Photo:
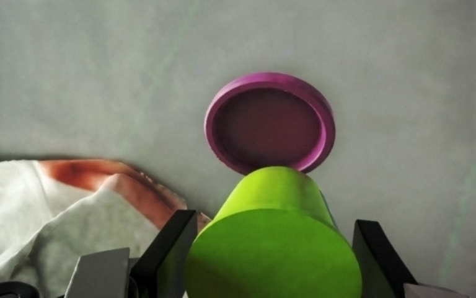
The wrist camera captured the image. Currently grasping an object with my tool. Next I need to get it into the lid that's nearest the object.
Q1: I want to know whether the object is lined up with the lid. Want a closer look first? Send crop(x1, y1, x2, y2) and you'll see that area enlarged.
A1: crop(100, 8, 390, 298)
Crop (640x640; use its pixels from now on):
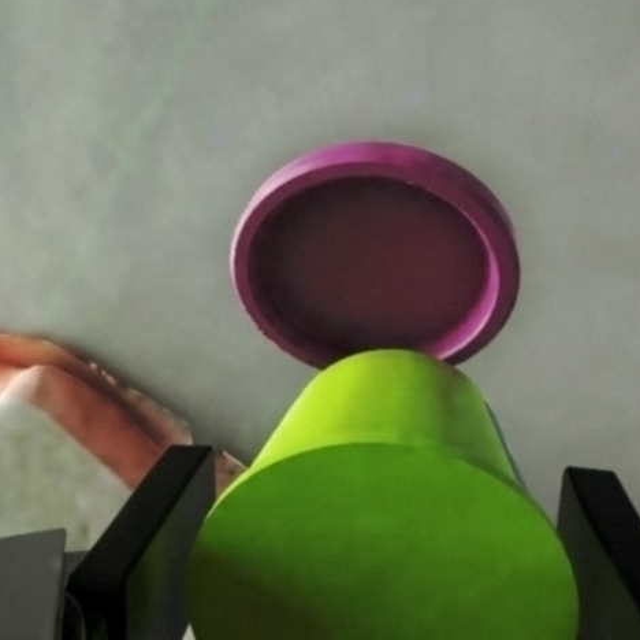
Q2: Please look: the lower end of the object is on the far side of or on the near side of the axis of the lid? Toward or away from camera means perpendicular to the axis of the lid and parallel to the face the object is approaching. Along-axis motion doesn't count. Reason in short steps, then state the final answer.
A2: Leading end at (391, 437), lid at (369, 283)
Gap along the axis ≈ 11.3 mm
Pushed straight in, it lands at (396, 395)
Its miss has a component of 106.2 px to the far side
Scale that way ≈ 4.13 px/mm
Offset = 106.2 / 4.13 = 25.7 mm
Answer: Far side
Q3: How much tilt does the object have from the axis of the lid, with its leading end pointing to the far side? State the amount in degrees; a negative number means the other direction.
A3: 21
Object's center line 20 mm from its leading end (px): (390, 494)
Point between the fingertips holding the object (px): (379, 502)
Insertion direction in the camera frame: [0.19, -0.60, 0.78]
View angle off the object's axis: 26°
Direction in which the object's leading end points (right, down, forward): [0.12, -0.27, 0.95]
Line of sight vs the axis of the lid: 35°
